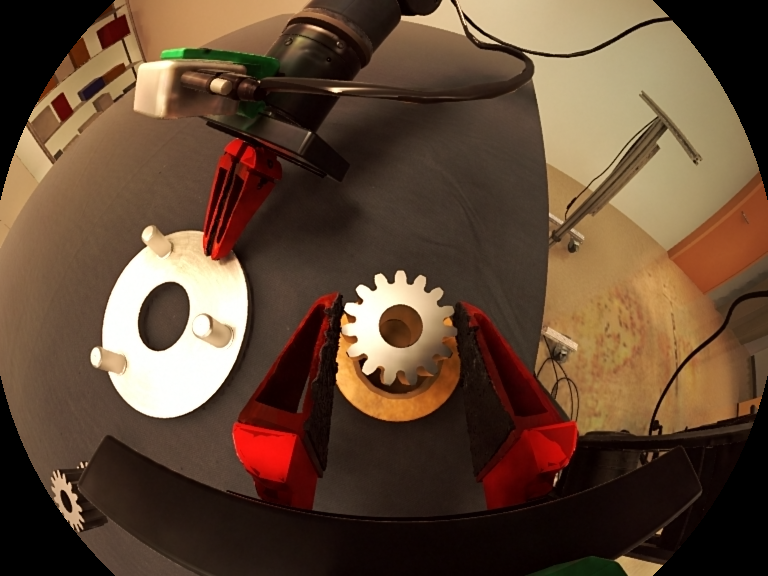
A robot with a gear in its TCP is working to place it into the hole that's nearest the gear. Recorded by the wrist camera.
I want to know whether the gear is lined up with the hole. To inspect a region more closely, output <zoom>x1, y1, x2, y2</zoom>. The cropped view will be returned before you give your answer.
<zoom>280, 270, 470, 460</zoom>
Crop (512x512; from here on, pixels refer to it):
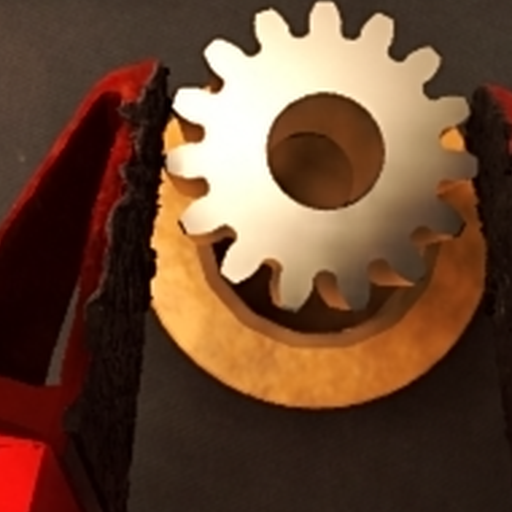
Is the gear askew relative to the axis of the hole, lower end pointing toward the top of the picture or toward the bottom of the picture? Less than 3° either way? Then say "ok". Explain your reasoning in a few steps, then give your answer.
Lower end at (307, 177)
20 mm back along its center line: (321, 157)
If it were straight, that would be at (327, 143)
The difference has a component of 13.9 px toward the bottom of the picture
At about 6.97 px/mm, that's 13.9 / 6.97 = 2.0 mm
Its top leans asin(2.0 / 20) = 6° that way, so its lower end points toward the top of the picture
Answer: Up
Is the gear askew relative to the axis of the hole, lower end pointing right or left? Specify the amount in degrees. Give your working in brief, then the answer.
Lower end at (307, 177)
20 mm back along its center line: (321, 157)
If it were straight, that would be at (327, 143)
The difference has a component of 6.7 px left
At about 7.18 px/mm, that's 6.7 / 7.18 = 0.9 mm
Its top leans asin(0.9 / 20) = 3° that way, so its lower end points right
Answer: Right, 3°
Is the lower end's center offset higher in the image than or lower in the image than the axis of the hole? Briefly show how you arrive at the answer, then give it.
Lower end at (307, 177), hole at (320, 223)
Gap along the axis ≈ 24.7 mm
Pushed straight in, it lands at (290, 208)
Its miss has a component of 15.0 px toward the top of the picture
Scale that way ≈ 4.98 px/mm
Offset = 15.0 / 4.98 = 3.0 mm
Answer: Higher
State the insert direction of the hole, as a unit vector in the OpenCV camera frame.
[-0.10, 0.41, 0.91]
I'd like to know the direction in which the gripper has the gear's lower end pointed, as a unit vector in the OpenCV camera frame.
[-0.06, 0.31, 0.95]
